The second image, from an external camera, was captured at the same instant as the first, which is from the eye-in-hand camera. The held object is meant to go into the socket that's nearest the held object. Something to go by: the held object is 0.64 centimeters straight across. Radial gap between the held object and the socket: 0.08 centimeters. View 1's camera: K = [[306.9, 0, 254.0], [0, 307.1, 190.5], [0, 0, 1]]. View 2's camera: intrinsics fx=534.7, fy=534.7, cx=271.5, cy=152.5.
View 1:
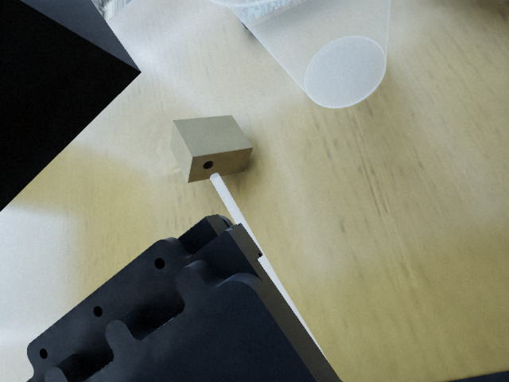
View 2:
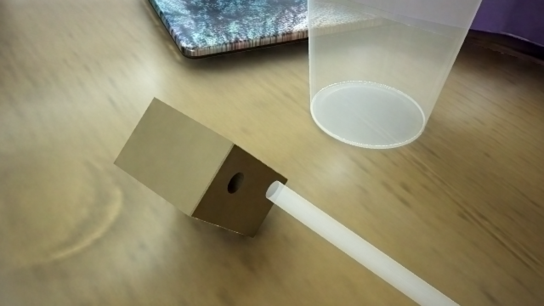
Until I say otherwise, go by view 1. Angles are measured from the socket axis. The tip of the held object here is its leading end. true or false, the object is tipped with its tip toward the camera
true
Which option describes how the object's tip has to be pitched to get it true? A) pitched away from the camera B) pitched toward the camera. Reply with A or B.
A
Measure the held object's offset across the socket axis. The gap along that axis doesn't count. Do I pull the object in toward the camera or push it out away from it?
Push it out away from the camera, 5.2 mm.
